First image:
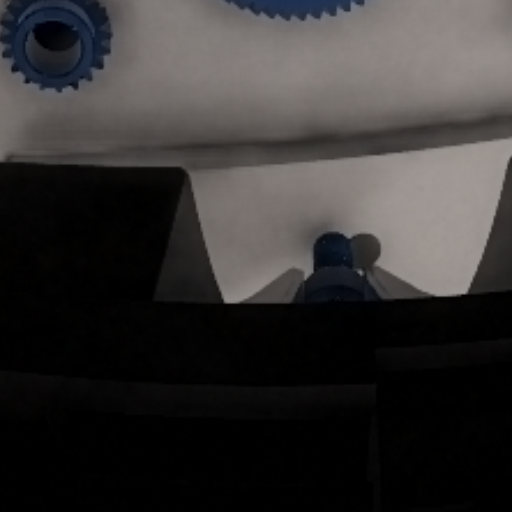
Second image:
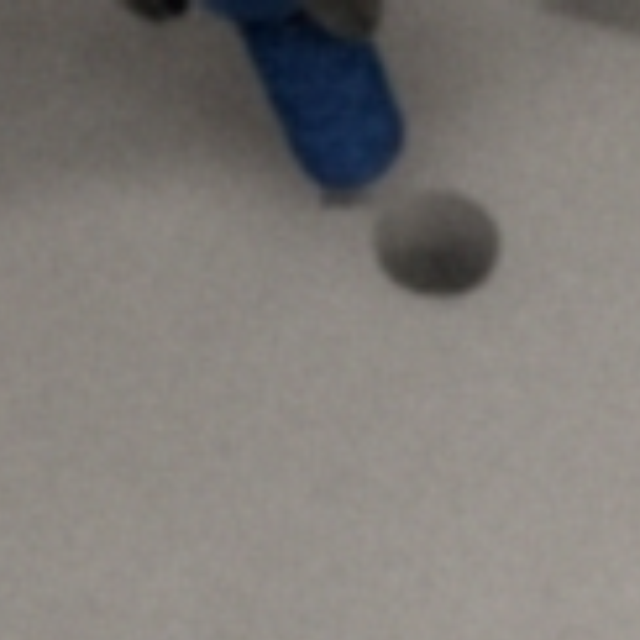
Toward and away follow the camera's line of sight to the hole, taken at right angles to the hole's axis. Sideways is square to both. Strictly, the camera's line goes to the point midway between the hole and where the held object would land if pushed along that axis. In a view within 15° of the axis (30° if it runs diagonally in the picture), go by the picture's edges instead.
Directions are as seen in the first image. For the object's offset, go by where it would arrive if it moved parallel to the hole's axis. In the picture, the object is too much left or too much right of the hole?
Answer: Too much left
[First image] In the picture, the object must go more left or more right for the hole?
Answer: More right
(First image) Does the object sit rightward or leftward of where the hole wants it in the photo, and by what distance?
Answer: Leftward, 5 mm
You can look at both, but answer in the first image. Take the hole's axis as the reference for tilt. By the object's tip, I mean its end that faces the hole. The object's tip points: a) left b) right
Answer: b
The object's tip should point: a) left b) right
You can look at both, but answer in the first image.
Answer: a
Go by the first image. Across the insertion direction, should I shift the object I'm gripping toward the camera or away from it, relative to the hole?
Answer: I should shift it away from the camera.
